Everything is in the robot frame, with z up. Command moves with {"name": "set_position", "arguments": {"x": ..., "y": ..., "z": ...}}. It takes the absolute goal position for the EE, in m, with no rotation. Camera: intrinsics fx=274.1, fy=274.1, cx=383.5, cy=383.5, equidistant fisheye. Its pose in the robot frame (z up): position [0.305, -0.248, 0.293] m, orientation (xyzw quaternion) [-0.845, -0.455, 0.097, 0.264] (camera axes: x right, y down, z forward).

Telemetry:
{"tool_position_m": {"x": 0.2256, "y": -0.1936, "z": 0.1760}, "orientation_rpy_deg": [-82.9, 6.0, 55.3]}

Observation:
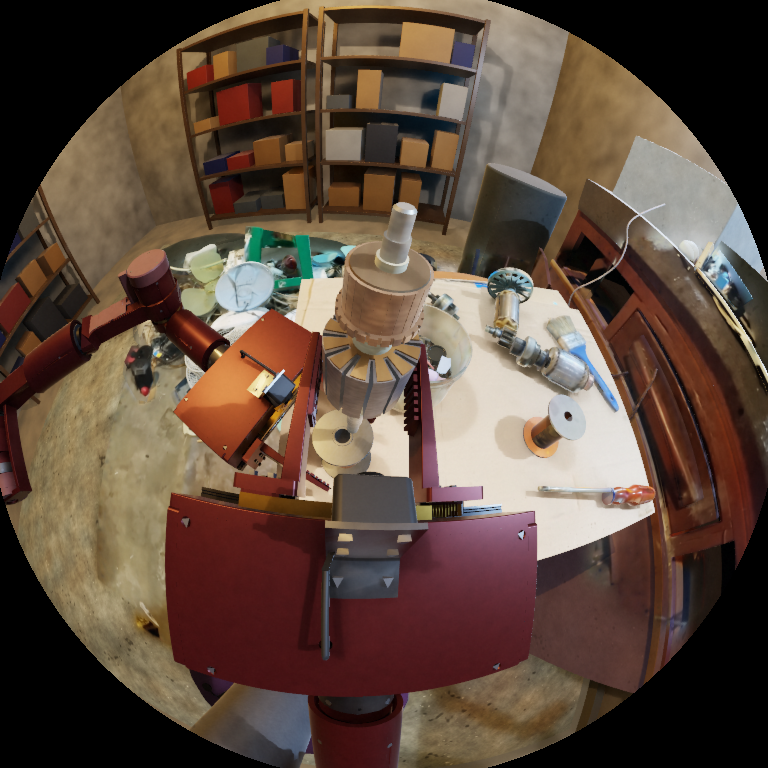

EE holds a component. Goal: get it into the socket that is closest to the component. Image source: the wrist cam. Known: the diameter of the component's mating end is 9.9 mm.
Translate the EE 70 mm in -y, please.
{"name": "set_position", "arguments": {"x": 0.2256, "y": -0.2636, "z": 0.1760}}
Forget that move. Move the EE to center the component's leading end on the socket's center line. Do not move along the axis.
{"name": "set_position", "arguments": {"x": 0.2216, "y": -0.2019, "z": 0.1760}}
